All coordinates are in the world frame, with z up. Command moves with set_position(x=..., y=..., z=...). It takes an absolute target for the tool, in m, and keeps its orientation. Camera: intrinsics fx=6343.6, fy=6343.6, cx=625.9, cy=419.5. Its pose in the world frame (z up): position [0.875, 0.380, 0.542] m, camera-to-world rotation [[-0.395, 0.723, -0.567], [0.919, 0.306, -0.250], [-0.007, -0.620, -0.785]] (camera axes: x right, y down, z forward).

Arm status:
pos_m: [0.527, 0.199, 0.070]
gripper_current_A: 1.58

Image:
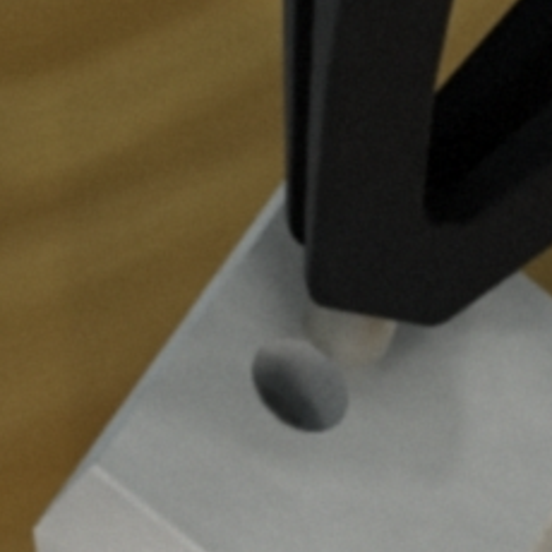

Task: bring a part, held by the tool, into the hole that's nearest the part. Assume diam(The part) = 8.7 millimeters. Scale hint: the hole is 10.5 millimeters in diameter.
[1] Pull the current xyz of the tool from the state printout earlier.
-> [0.527, 0.199, 0.070]
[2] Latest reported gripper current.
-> 1.58 A
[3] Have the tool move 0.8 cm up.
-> set_position(x=0.527, y=0.199, z=0.078)
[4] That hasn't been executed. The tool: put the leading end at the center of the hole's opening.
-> set_position(x=0.535, y=0.198, z=0.071)
